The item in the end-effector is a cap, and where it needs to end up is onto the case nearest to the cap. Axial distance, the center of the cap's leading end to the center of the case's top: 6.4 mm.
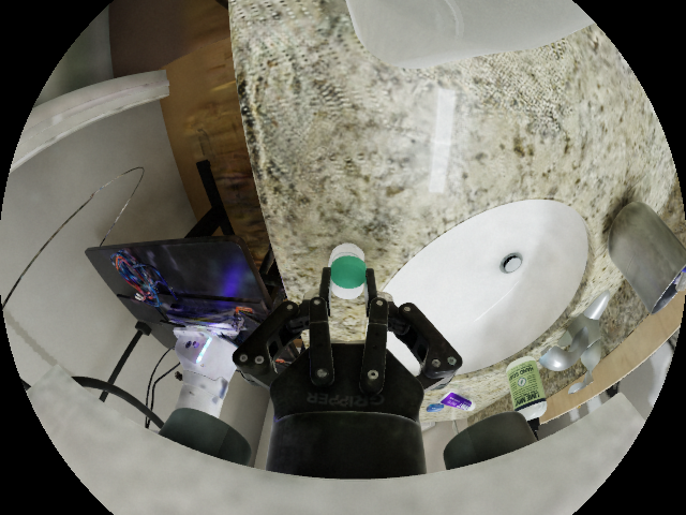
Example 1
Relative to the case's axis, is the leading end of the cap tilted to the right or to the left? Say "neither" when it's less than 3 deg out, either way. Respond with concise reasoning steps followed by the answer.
Leading end at (348, 269)
10 mm back along its center line: (348, 278)
If it were straight, that would be at (347, 278)
The difference has a component of 0.2 px to the right
At about 1.22 px/mm, that's 0.2 / 1.22 = 0.2 mm
Its rear end leans asin(0.2 / 10) = 1° that way, so its leading end points to the left
Answer: neither
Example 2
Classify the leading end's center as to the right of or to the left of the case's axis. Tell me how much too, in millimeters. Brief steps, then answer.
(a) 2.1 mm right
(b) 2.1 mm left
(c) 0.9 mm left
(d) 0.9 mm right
Leading end at (348, 269), case at (347, 263)
Gap along the axis ≈ 6.4 mm
Pushed straight on, it lands at (349, 264)
Its miss has a component of 2.4 px to the right
Scale that way ≈ 1.15 px/mm
Offset = 2.4 / 1.15 = 2.1 mm
Answer: a
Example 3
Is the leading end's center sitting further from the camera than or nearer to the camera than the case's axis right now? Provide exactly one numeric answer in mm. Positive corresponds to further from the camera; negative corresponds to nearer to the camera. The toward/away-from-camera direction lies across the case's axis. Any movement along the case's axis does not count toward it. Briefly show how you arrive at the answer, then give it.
Leading end at (348, 269), case at (347, 263)
Gap along the axis ≈ 6.4 mm
Pushed straight on, it lands at (349, 264)
Its miss has a component of 0.7 px further from the camera
Scale that way ≈ 0.84 px/mm
Offset = 0.7 / 0.84 = 0.8 mm
Answer: 0.8
